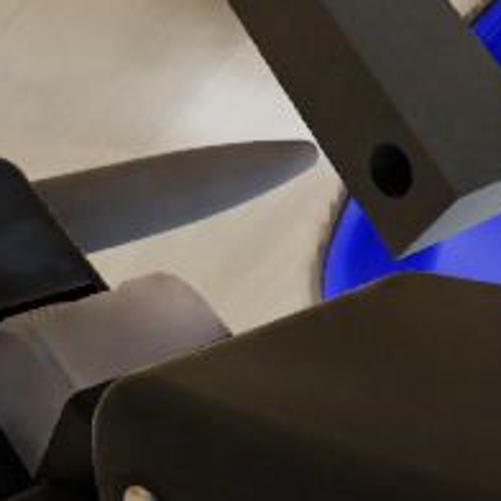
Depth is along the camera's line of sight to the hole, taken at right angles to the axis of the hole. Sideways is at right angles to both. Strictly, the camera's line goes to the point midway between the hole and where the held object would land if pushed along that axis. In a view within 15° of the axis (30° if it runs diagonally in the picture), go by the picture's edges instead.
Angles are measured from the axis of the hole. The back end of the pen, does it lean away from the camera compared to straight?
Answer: No
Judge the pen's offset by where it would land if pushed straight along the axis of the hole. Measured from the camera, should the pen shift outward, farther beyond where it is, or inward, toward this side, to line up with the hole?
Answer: Outward
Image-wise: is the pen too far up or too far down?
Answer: Too far up
